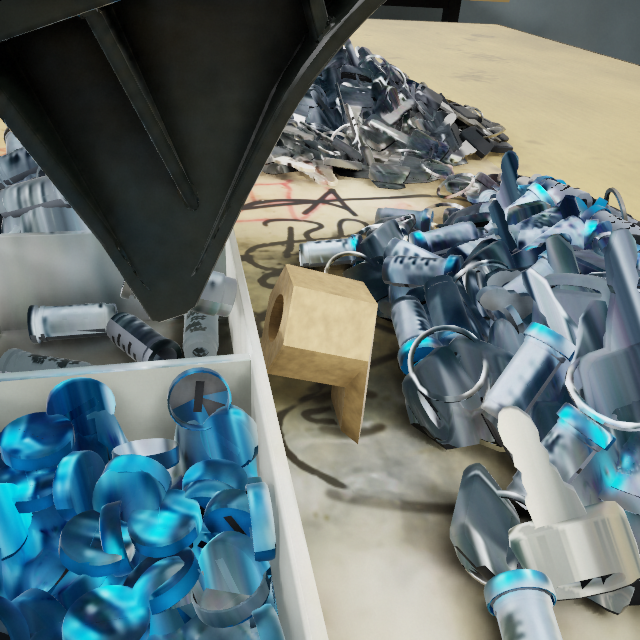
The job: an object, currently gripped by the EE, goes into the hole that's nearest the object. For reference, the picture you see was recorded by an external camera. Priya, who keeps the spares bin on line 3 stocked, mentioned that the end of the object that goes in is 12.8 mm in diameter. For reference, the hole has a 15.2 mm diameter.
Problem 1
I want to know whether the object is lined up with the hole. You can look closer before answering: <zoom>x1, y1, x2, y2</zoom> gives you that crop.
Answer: <zoom>190, 220, 350, 380</zoom>
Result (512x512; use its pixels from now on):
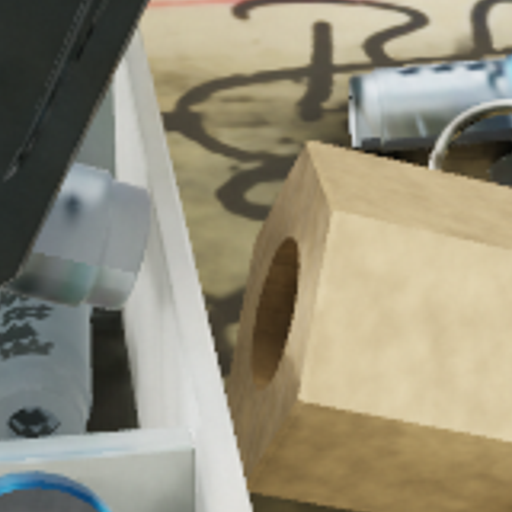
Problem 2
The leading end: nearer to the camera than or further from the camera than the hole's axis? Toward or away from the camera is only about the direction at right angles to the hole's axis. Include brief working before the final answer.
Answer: Leading end at (133,250), hole at (274,313)
Gap along the axis ≈ 15.1 mm
Pushed straight in, it lands at (290,283)
Its miss has a component of 9.5 px nearer to the camera
Scale that way ≈ 2.47 px/mm
Offset = 9.5 / 2.47 = 3.8 mm
=> nearer
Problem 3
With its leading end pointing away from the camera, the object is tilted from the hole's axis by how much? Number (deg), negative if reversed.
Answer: 3
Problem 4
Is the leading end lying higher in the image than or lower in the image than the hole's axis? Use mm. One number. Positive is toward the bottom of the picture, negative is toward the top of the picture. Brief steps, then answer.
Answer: Leading end at (133,250), hole at (274,313)
Gap along the axis ≈ 15.1 mm
Pushed straight in, it lands at (290,283)
Its miss has a component of 32.5 px toward the top of the picture
Scale that way ≈ 10.56 px/mm
Offset = 32.5 / 10.56 = 3.1 mm
=> -3.1
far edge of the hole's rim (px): (257,309)
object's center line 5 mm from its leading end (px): (79,236)
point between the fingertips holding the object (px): (34,216)
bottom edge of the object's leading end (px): (117,311)
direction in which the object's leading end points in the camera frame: [0.91, 0.23, 0.35]
